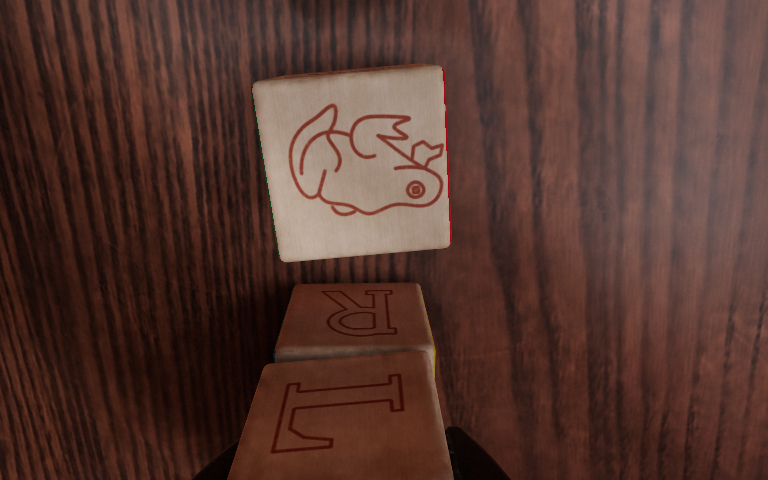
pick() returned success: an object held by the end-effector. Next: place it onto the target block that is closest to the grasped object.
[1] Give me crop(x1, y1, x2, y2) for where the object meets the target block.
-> crop(230, 180, 530, 480)
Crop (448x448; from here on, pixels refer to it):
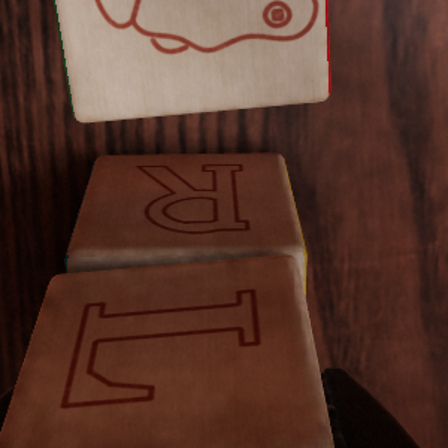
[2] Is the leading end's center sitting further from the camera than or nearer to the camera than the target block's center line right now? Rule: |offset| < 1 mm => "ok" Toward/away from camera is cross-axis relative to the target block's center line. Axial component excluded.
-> ok
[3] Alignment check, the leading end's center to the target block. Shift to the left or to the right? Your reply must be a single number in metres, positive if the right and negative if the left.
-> 0.0002
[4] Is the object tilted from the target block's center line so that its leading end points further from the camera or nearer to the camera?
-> nearer
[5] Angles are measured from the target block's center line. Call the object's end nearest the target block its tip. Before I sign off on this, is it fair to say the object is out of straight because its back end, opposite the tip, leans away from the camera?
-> Yes
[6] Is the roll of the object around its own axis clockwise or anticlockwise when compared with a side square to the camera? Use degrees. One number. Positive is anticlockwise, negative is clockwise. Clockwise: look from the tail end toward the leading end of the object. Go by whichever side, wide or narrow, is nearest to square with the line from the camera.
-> 8
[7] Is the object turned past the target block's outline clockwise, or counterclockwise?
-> counterclockwise
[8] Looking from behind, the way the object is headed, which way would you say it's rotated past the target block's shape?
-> Counterclockwise.
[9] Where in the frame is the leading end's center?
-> x=186, y=358
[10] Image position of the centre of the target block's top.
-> x=188, y=355
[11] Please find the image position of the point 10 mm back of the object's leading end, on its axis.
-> x=183, y=419
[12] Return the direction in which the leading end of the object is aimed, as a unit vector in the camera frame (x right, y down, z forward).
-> [-0.03, -0.36, 0.93]
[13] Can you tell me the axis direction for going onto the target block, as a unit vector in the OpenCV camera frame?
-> [-0.03, -0.34, 0.94]
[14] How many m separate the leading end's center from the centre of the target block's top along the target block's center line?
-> 0.0004 m
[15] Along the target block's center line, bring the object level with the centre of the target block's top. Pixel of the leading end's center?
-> x=186, y=356
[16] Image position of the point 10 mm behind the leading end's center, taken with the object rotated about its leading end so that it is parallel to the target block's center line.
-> x=183, y=417
